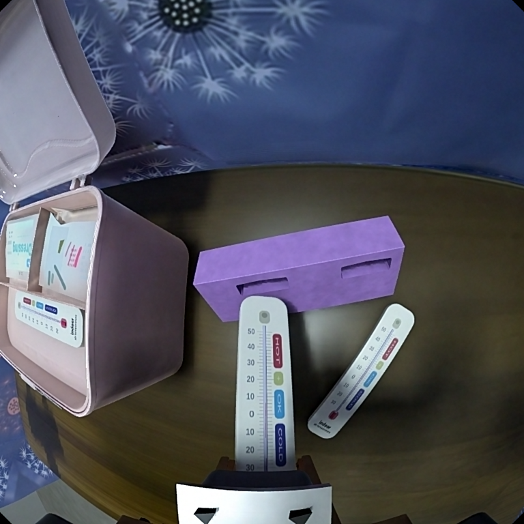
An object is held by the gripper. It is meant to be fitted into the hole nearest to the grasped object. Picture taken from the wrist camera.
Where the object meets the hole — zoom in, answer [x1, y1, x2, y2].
[120, 210, 380, 470]
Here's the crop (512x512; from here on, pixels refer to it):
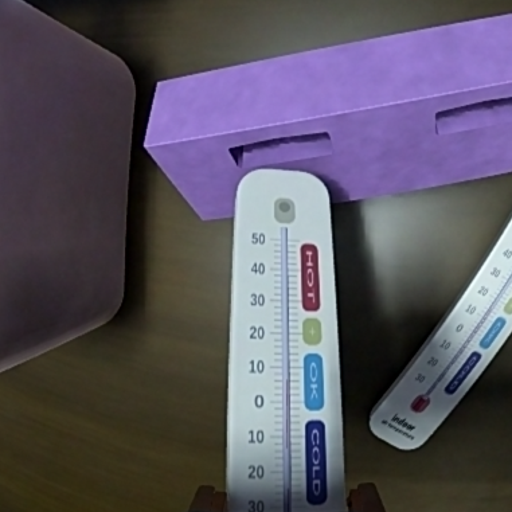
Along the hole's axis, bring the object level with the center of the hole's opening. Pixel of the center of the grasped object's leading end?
[281, 156]
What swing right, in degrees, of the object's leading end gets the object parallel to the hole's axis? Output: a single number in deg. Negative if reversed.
0
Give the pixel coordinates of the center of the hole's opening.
[281, 150]
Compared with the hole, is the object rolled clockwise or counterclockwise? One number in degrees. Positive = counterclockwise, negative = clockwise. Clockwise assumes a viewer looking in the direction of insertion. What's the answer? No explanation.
-24
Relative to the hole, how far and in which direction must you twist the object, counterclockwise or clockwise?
Twist it 24° counterclockwise.
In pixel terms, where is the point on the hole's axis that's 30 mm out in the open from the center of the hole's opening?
[281, 226]
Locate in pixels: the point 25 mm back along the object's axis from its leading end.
[282, 241]
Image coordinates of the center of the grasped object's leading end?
[281, 175]
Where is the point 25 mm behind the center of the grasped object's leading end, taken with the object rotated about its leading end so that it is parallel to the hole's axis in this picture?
[282, 240]
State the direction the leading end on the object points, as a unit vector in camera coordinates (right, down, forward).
[-0.01, -0.76, 0.65]
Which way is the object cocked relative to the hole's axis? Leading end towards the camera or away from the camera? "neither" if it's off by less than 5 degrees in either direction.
neither
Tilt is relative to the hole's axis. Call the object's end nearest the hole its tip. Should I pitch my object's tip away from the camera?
Yes.
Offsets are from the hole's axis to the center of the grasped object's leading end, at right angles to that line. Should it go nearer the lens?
Yes
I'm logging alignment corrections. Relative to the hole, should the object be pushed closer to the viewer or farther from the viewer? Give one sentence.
It should be pushed closer to the viewer.
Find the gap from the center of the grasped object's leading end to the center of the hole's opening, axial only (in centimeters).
0.82
